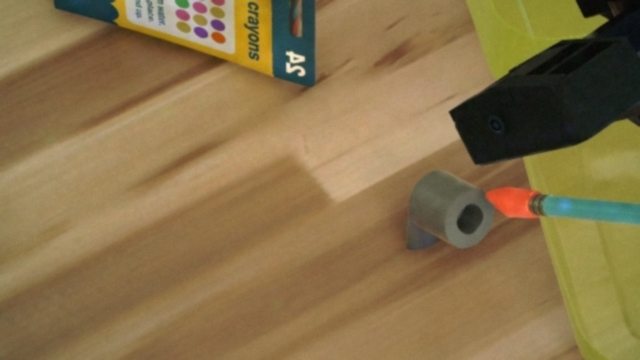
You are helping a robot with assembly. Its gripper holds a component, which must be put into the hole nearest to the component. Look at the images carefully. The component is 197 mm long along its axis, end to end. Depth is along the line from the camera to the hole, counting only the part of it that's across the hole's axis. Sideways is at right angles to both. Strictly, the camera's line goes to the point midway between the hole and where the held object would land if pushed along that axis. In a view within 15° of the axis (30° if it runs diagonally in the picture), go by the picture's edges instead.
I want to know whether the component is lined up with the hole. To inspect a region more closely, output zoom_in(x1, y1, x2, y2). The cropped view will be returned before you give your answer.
zoom_in(420, 120, 540, 240)
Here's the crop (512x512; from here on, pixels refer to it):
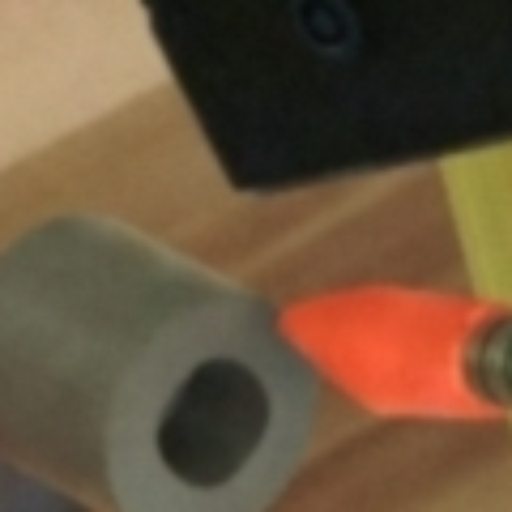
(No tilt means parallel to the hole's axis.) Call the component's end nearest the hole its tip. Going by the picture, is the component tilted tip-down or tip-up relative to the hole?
tip-down
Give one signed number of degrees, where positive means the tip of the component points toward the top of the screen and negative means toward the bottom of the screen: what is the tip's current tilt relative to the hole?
-15
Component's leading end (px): (311, 343)
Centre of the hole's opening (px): (213, 423)
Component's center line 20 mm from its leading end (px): (470, 358)
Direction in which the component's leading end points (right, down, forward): [-0.61, -0.06, 0.79]
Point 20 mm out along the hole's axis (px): (356, 501)
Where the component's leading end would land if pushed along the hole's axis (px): (266, 319)
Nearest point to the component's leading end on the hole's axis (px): (257, 447)
